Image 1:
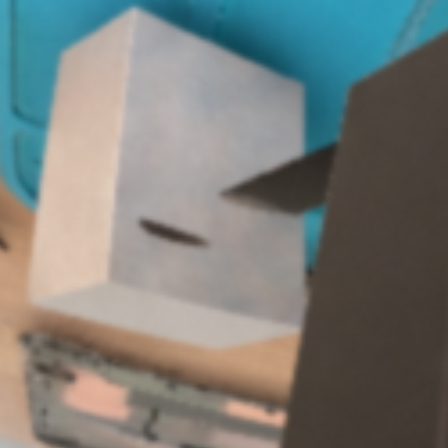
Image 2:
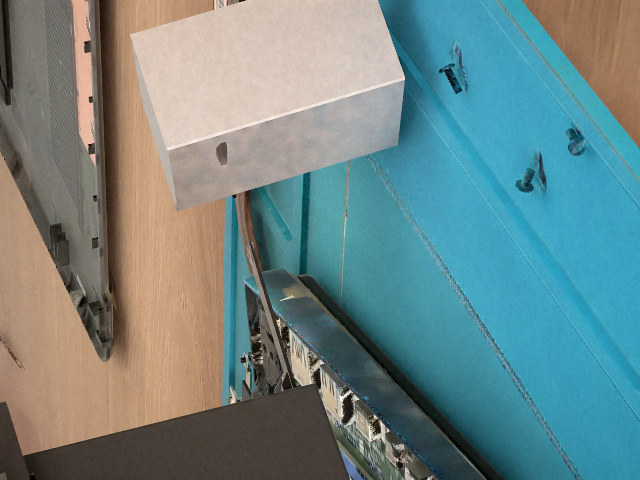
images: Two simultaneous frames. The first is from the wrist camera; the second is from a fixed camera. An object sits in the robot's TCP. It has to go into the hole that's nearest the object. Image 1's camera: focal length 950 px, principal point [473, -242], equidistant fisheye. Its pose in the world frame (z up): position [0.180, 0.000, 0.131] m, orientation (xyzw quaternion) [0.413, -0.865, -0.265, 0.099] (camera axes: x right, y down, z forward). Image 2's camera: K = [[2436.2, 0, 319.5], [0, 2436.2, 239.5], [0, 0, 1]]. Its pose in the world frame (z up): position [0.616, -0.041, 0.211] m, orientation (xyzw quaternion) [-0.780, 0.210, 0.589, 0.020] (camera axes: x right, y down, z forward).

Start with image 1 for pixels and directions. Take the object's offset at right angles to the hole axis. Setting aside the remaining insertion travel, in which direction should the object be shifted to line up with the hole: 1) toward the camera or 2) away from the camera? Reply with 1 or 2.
2
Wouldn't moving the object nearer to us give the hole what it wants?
No
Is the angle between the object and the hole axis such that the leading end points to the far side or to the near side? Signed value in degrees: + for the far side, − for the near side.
+5
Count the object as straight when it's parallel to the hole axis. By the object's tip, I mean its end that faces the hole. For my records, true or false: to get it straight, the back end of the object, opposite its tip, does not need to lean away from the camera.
False
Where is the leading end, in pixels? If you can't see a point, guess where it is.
[253, 207]
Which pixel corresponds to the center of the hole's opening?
[174, 235]
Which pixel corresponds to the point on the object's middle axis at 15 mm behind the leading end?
[309, 185]
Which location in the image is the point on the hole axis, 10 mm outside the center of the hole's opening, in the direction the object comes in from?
[207, 224]
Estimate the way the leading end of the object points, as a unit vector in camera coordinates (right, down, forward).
[-0.72, 0.54, 0.44]
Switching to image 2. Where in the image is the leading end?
[250, 250]
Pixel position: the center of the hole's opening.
[221, 154]
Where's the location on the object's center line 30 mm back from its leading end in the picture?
[285, 369]
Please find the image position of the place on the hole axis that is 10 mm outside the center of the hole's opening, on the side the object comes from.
[234, 192]
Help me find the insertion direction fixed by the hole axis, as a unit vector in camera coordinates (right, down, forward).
[-0.30, -0.91, 0.28]
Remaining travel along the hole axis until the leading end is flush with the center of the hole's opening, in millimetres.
25.1 mm
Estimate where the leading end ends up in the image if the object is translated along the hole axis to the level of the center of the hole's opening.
[218, 153]
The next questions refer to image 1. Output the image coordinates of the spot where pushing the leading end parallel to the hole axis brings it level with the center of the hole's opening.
[166, 237]
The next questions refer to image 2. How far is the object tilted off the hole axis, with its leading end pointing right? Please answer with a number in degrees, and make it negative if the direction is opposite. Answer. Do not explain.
+1
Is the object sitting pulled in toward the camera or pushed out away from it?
Pulled in toward the camera, 1.8 mm.
